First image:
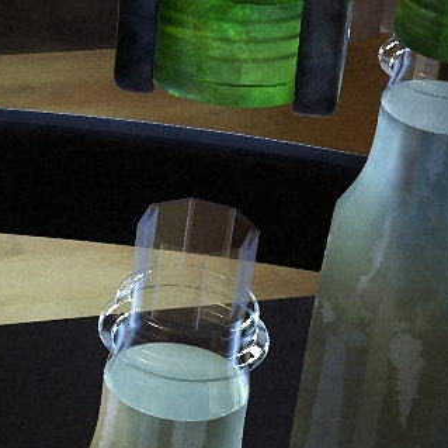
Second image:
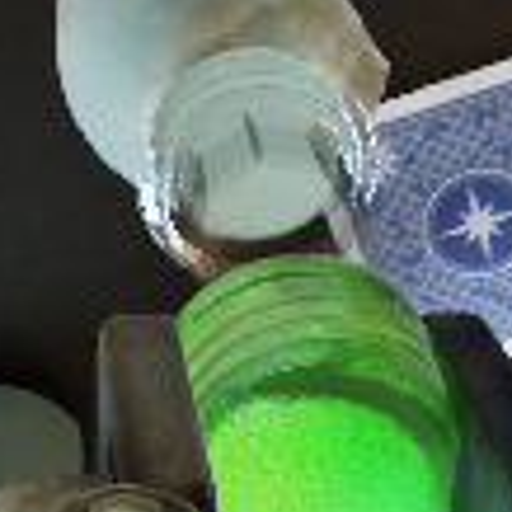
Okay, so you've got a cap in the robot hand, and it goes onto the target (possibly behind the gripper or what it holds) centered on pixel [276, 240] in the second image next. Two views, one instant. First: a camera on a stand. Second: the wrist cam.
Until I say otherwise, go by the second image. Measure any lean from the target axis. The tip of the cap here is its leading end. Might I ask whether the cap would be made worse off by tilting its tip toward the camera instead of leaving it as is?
Yes
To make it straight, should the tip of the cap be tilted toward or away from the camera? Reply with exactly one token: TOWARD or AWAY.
AWAY
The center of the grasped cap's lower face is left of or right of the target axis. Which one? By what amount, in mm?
left, 1.6 mm
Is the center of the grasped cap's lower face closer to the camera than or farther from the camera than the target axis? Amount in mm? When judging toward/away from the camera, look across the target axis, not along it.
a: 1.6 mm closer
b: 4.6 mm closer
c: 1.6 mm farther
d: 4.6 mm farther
c
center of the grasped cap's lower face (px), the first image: (226, 83)
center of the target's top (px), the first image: (198, 227)
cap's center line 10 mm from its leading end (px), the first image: (232, 25)
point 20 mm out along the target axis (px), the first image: (214, 120)
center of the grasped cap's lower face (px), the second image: (292, 365)
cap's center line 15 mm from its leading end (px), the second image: (317, 466)
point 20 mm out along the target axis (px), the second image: (297, 319)
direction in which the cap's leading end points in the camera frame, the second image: [-0.06, -0.51, 0.86]
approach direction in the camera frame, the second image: [-0.02, -0.37, 0.93]
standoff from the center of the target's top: 26.0 mm
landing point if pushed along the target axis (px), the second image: (265, 257)
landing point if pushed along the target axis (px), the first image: (206, 222)
